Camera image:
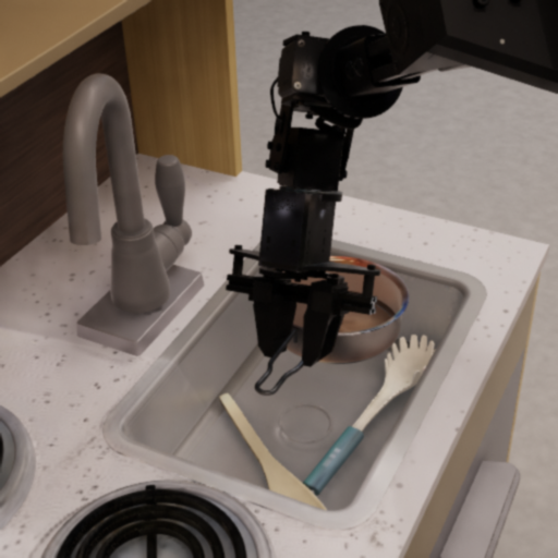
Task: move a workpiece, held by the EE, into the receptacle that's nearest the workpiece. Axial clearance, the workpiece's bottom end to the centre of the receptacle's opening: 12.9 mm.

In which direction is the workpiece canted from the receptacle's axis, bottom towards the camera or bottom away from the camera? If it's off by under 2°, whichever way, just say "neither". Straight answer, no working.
Towards
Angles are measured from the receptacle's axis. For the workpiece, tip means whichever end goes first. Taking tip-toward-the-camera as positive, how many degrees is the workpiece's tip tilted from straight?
5 degrees
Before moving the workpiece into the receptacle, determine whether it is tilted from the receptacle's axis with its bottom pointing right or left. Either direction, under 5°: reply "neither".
neither
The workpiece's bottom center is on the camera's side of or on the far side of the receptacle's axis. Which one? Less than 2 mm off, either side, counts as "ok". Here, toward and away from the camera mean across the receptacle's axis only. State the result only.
Far side
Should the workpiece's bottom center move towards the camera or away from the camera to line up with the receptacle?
Towards
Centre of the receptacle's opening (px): [307, 352]
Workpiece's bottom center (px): [335, 328]
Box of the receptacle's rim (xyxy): [111, 235, 473, 518]
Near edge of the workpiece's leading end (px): [336, 365]
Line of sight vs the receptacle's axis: 49°
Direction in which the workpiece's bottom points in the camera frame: [0.01, 0.85, 0.53]
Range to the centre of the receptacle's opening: 67.6 cm
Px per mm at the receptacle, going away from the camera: 1.0
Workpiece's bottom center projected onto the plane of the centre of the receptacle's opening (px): [335, 342]
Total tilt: 5°
